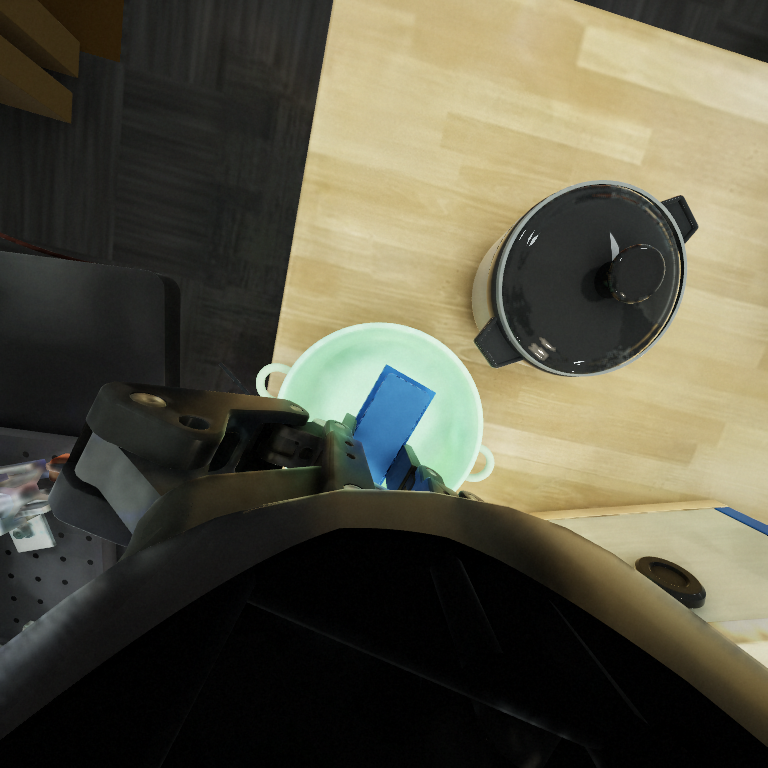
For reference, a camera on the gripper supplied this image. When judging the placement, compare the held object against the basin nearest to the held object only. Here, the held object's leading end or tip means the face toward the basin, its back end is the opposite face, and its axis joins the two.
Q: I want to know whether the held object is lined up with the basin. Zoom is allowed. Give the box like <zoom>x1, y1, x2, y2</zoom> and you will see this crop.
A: <zoom>180, 220, 580, 620</zoom>
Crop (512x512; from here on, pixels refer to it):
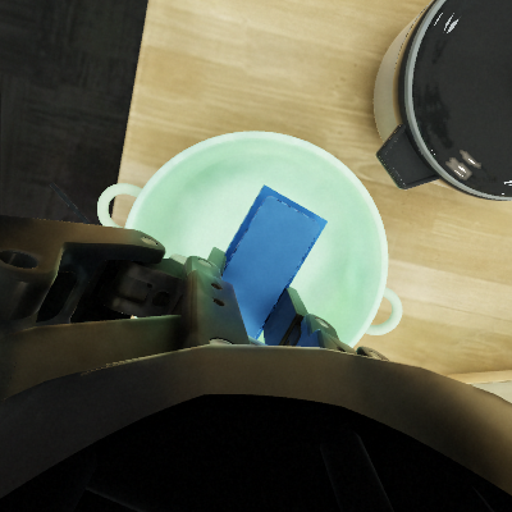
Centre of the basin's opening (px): (254, 268)
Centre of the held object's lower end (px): (242, 289)
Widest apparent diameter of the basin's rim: 255 px
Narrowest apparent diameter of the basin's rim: 244 px
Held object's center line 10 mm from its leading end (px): (241, 297)
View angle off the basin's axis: 19°
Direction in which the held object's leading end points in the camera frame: [-0.04, -0.11, 0.99]
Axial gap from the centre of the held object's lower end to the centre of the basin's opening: 35.9 mm
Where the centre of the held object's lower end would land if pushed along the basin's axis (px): (244, 264)
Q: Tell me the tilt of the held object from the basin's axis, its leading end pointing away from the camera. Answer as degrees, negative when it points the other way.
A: 3
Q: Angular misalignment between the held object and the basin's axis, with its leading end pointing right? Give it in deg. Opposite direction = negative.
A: -1
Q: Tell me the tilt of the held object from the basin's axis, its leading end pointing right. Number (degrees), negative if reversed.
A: -1
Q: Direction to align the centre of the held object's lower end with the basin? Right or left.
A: Right
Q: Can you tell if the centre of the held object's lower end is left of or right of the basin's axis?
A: Left
